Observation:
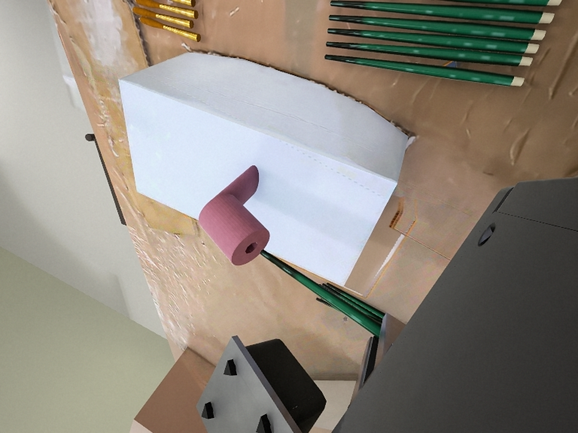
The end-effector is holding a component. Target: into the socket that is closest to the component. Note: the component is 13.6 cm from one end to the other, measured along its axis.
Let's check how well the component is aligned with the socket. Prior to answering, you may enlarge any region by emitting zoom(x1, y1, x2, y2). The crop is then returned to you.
zoom(210, 210, 310, 310)
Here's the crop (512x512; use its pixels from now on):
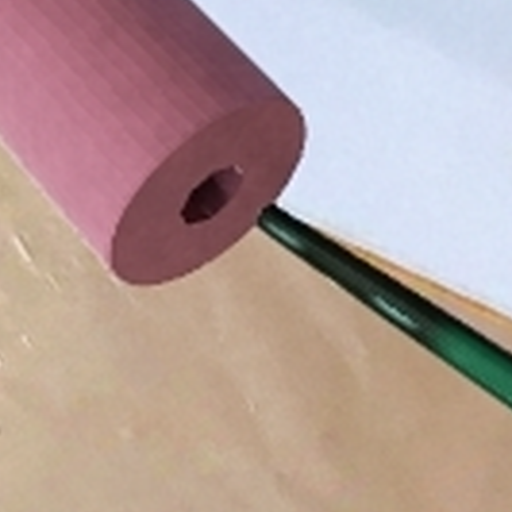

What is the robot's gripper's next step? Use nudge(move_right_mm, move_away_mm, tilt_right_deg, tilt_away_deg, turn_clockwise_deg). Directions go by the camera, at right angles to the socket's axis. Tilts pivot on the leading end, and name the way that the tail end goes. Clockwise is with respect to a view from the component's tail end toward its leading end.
nudge(-2.7, -2.3, -12, -6, 0)

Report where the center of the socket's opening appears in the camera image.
[212, 195]

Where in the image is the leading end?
[258, 211]

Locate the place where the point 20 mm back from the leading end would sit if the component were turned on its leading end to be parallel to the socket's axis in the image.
[369, 330]

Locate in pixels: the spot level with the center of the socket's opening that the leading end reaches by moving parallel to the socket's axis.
[235, 186]

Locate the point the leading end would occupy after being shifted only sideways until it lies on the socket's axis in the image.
[235, 220]

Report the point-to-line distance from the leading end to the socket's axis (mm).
3.5
